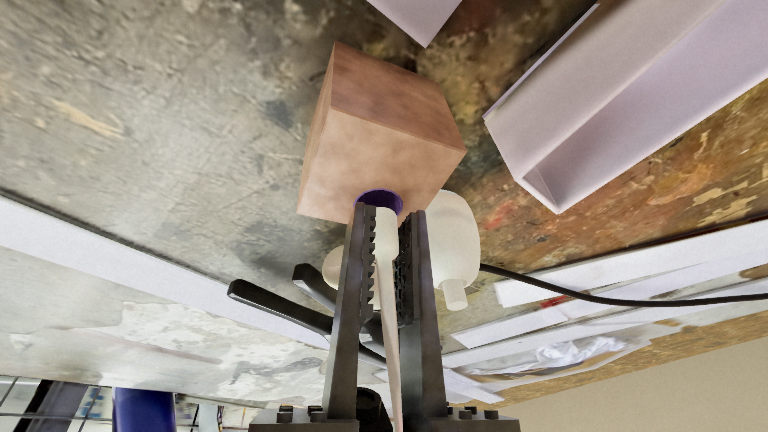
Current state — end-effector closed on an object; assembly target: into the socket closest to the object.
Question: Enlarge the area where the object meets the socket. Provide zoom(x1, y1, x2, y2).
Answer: zoom(270, 130, 500, 360)
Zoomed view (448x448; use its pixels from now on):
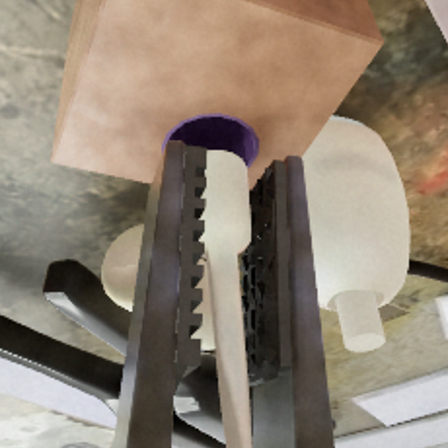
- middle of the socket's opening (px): (210, 149)
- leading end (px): (213, 173)
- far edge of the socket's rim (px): (213, 179)
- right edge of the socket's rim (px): (255, 145)
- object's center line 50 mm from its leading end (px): (234, 406)
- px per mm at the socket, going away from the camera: 3.2
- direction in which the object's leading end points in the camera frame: [-0.08, -0.72, 0.68]
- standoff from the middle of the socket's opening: 5 mm
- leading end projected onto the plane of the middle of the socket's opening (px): (211, 155)
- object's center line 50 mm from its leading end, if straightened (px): (234, 408)
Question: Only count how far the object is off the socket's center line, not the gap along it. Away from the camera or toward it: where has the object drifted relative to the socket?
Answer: Away from it
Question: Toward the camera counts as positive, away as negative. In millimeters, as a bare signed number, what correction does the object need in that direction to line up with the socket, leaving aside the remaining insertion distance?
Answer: 2
